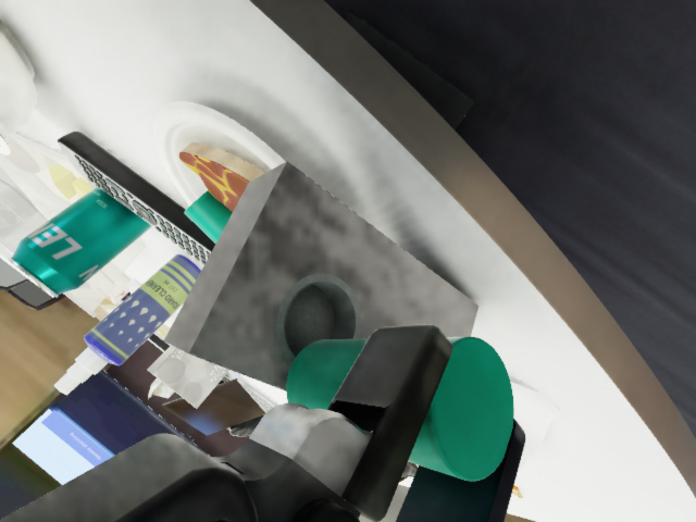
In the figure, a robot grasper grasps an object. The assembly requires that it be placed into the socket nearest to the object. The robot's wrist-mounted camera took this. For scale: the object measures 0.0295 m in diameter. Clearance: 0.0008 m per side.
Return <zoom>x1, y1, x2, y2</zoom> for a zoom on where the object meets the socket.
<zoom>210, 200, 530, 520</zoom>
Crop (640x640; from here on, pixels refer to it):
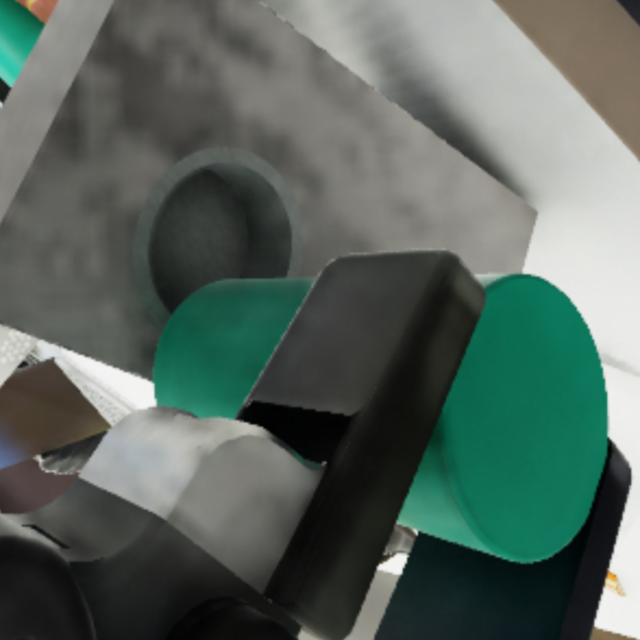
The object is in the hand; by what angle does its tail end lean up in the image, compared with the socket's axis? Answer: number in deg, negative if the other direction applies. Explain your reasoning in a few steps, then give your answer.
Leading end at (229, 368)
50 mm back along its center line: (463, 401)
If it were straight, that would be at (463, 453)
The difference has a component of 50.3 px up in the image
At about 8.94 px/mm, that's 50.3 / 8.94 = 5.6 mm
Its tail end leans asin(5.6 / 50) = 6° that way, so its leading end points down in the image
So: 6
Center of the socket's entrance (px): (224, 247)
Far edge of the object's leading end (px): (297, 381)
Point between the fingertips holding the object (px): (485, 353)
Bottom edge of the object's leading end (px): (213, 462)
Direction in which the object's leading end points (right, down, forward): [-0.60, 0.17, 0.78]
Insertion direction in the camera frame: [-0.59, 0.06, 0.80]
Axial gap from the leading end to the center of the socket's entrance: 9.7 mm
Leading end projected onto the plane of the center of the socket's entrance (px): (200, 357)
